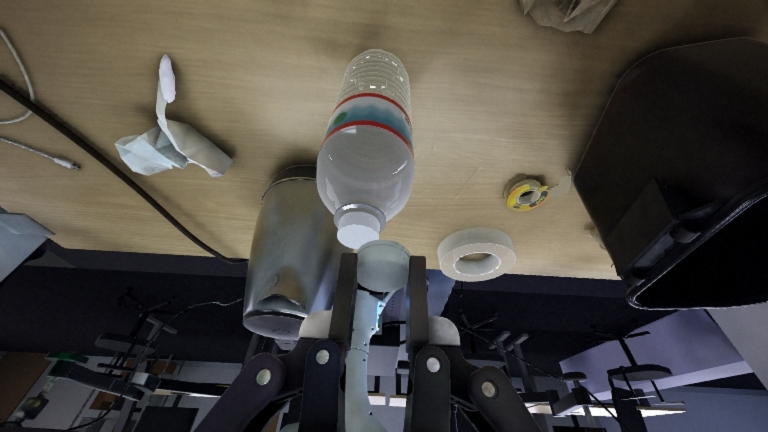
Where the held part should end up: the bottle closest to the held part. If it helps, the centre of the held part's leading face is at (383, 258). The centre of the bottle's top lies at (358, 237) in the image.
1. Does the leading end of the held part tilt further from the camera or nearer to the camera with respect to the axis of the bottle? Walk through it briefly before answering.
Leading end at (383, 258)
10 mm back along its center line: (382, 274)
If it were straight, that would be at (382, 276)
The difference has a component of 1.4 px nearer to the camera
At about 1.01 px/mm, that's 1.4 / 1.01 = 1.4 mm
Its back end leans asin(1.4 / 10) = 8° that way, so its leading end points further from the camera
Final answer: further

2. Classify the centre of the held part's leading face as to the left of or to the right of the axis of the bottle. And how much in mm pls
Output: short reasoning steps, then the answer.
Leading end at (383, 258), bottle at (358, 237)
Gap along the axis ≈ 10.8 mm
Pushed straight on, it lands at (384, 240)
Its miss has a component of 26.2 px to the right
Scale that way ≈ 1.89 px/mm
Offset = 26.2 / 1.89 = 13.9 mm
Final answer: right, 13.9 mm

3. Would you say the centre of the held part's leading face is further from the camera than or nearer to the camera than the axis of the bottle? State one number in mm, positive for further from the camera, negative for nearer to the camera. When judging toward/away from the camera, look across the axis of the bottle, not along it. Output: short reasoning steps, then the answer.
Leading end at (383, 258), bottle at (358, 237)
Gap along the axis ≈ 10.8 mm
Pushed straight on, it lands at (384, 240)
Its miss has a component of 0.9 px further from the camera
Scale that way ≈ 1.1 px/mm
Offset = 0.9 / 1.1 = 0.8 mm
Final answer: 0.8

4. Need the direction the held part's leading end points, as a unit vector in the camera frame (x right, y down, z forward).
[0.04, -0.66, 0.75]

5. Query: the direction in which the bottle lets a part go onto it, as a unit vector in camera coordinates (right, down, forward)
[0.04, -0.76, 0.65]

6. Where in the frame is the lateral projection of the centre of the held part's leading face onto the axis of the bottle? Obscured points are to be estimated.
(355, 255)
